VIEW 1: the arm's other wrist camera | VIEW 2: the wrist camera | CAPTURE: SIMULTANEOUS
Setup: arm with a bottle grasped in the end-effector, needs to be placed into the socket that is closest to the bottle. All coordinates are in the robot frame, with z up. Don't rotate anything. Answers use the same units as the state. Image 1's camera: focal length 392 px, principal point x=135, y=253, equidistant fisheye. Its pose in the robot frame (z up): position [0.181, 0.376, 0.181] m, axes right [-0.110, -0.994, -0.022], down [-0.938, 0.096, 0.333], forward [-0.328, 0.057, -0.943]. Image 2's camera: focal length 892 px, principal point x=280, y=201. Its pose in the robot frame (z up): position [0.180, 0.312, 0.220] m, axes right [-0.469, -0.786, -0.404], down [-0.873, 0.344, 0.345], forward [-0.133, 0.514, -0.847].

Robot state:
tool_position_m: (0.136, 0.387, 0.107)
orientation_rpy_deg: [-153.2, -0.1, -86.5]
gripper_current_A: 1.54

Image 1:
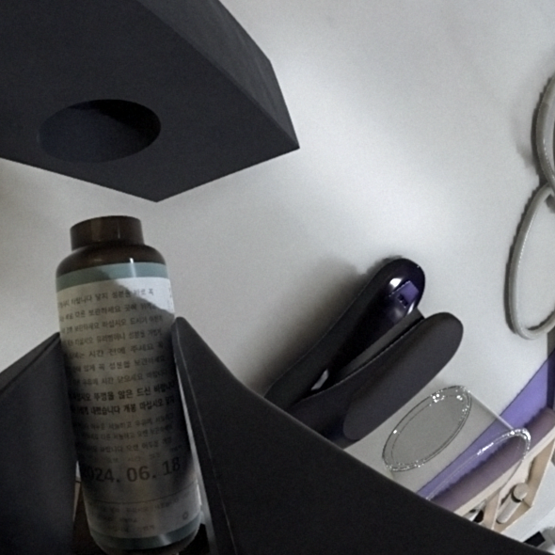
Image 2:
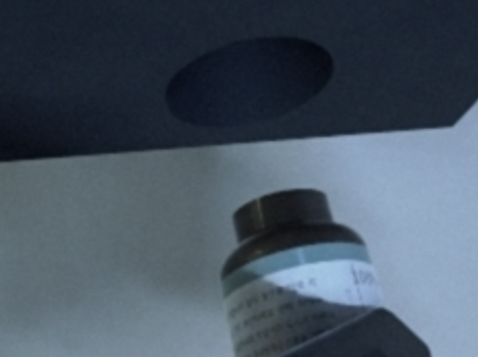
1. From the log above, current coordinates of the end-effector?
(0.136, 0.387, 0.107)

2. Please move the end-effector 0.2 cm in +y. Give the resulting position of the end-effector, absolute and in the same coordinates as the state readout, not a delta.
(0.136, 0.389, 0.107)

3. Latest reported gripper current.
1.54 A
